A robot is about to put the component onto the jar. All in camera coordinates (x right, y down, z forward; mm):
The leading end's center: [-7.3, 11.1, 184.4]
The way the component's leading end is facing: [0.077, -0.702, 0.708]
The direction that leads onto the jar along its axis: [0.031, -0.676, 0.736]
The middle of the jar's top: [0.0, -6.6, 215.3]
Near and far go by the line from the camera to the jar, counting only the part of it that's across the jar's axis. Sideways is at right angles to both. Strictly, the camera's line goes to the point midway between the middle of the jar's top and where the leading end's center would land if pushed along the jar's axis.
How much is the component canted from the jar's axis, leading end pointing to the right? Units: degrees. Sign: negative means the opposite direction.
2
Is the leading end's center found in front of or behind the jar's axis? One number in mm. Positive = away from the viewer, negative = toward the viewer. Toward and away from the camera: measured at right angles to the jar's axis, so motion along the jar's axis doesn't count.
-8
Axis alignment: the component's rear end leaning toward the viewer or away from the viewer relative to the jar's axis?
away
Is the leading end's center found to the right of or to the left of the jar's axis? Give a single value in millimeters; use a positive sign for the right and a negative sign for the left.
-7
